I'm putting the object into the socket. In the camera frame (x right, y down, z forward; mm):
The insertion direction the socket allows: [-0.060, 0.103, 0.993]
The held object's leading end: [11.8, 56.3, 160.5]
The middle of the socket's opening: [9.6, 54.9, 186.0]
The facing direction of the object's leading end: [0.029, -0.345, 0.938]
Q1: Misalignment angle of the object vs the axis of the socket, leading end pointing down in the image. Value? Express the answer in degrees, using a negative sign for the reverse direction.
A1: -26
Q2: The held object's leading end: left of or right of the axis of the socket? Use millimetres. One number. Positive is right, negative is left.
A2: 1
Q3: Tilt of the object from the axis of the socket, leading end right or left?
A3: Right
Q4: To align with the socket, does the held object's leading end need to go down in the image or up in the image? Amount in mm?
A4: 4 mm up
